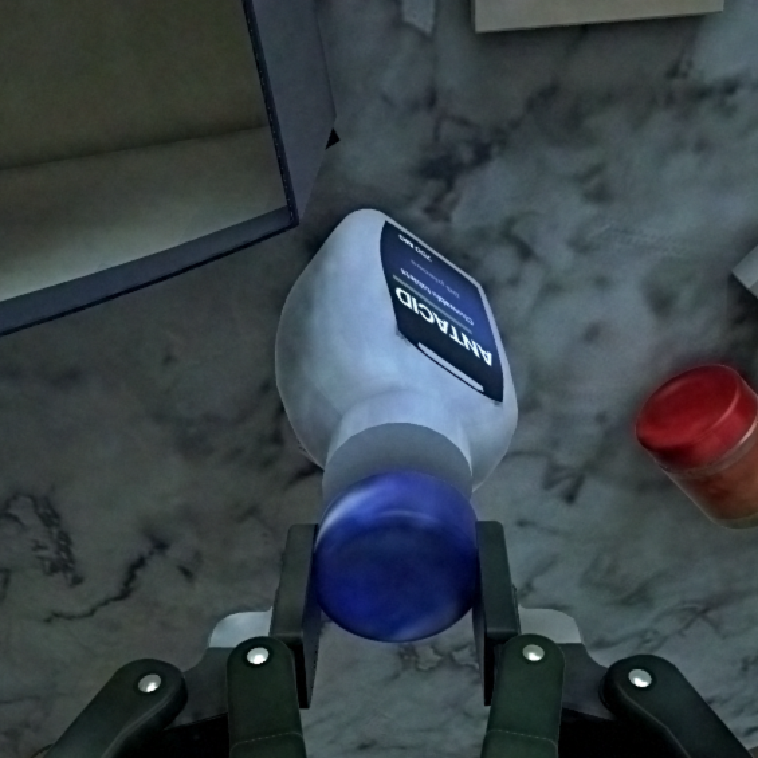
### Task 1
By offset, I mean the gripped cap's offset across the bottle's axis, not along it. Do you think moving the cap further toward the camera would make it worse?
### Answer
No
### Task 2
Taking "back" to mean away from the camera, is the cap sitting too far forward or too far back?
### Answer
too far back
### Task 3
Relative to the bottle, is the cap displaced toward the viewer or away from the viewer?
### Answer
Away from the viewer
